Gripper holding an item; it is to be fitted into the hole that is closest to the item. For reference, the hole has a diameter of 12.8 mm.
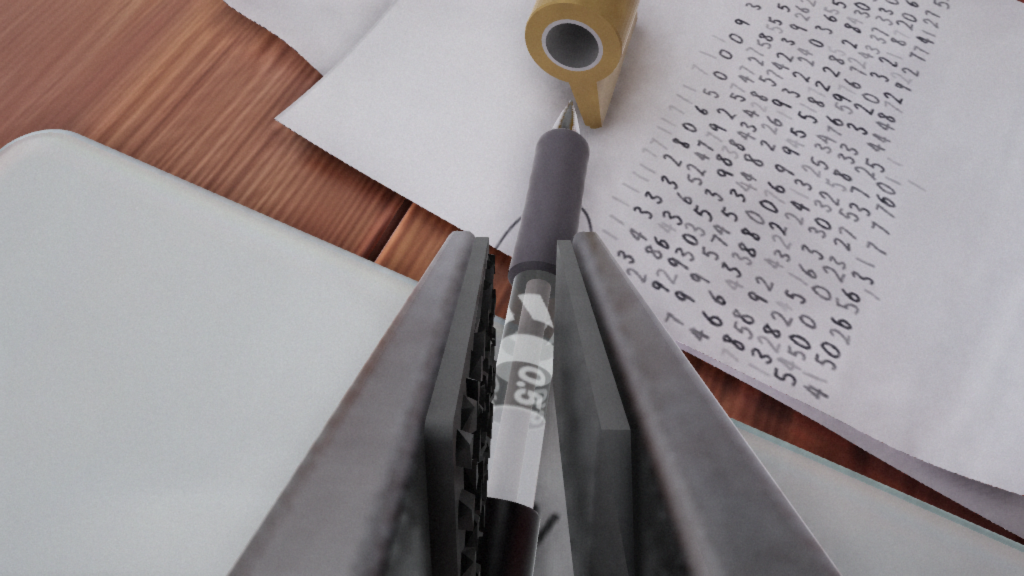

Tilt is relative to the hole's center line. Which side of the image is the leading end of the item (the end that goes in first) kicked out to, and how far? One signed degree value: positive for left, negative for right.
6°

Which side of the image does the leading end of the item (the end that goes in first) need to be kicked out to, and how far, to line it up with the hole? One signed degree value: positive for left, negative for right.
-6°

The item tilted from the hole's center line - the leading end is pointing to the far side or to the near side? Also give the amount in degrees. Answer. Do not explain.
Far side, 12°

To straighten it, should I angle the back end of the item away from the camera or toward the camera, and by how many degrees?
Away from the camera, 12 degrees

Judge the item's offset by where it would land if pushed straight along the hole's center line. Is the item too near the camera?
No

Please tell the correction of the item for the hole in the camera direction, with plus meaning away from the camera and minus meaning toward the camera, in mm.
-6 mm
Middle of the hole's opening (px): (571, 46)
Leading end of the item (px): (571, 100)
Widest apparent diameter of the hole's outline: 55 px
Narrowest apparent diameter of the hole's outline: 42 px
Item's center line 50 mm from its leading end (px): (541, 270)
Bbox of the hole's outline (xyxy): [545, 23, 598, 68]
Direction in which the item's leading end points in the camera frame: [0.17, -0.82, 0.55]
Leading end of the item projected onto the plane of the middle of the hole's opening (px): (582, 70)
